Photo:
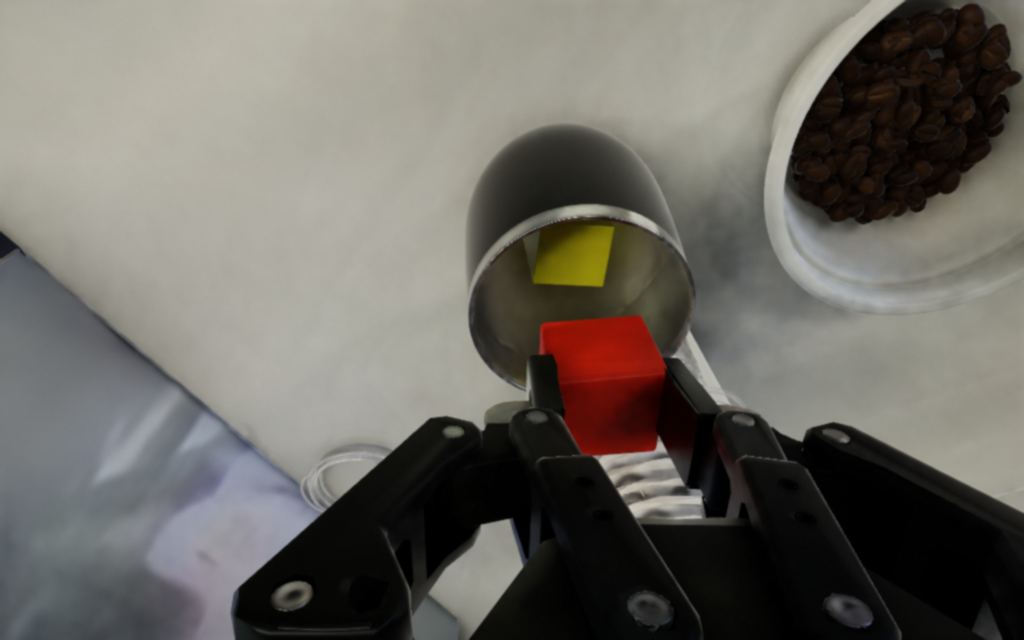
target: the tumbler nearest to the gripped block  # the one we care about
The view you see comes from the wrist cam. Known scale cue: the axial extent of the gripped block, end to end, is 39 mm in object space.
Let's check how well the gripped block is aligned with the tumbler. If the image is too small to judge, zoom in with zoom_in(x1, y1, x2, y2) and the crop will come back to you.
zoom_in(340, 150, 770, 580)
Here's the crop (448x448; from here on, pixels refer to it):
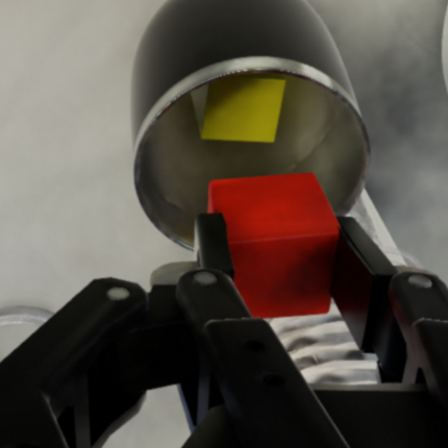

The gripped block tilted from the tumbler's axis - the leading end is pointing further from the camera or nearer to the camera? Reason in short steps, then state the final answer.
Leading end at [257, 210]
30 mm back along its center line: [271, 269]
If it were straight, that would be at [270, 273]
The difference has a component of 4.0 px nearer to the camera
At about 2.4 px/mm, that's 4.0 / 2.4 = 1.7 mm
Its tail end leans asin(1.7 / 30) = 3° that way, so its leading end points further from the camera
So: further

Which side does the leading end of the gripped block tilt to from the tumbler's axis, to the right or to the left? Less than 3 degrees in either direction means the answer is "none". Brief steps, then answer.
Leading end at [257, 210]
30 mm back along its center line: [271, 269]
If it were straight, that would be at [270, 273]
The difference has a component of 1.3 px to the right
At about 3.39 px/mm, that's 1.3 / 3.39 = 0.4 mm
Its tail end leans asin(0.4 / 30) = 1° that way, so its leading end points to the left
So: none

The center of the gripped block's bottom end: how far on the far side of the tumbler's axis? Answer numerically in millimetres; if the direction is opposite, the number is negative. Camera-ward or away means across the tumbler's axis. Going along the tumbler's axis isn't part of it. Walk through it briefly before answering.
Leading end at [257, 210], tumbler at [251, 175]
Gap along the axis ≈ 4.7 mm
Pushed straight in, it lands at [256, 202]
Its miss has a component of 27.2 px further from the camera
Scale that way ≈ 2.34 px/mm
Offset = 27.2 / 2.34 = 11.6 mm
So: 11.6

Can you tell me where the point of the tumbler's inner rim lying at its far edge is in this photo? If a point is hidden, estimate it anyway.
[267, 256]

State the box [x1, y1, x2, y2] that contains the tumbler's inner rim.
[138, 71, 366, 257]

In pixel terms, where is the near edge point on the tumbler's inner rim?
[231, 74]

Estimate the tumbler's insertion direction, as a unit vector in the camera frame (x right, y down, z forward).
[-0.02, -0.58, 0.82]
